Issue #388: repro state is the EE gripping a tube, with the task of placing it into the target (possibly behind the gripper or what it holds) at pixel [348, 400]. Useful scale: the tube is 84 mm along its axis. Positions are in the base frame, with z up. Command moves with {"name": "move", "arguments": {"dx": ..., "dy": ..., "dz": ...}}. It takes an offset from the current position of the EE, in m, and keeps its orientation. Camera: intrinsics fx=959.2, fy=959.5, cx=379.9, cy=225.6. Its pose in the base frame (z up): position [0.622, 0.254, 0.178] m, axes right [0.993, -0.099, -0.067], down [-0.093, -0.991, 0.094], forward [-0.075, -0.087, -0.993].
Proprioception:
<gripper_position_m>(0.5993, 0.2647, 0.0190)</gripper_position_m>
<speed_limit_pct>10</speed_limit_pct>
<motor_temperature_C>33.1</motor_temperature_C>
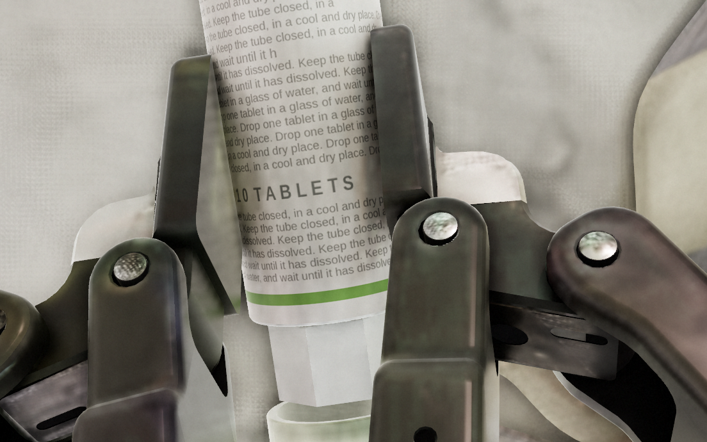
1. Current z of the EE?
0.0190 m
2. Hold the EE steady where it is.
{"name": "move", "arguments": {"dx": 0.0000, "dy": 0.0000, "dz": 0.0000}}
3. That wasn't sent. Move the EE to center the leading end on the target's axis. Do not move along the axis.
{"name": "move", "arguments": {"dx": -0.0002, "dy": -0.0001, "dz": -0.0023}}
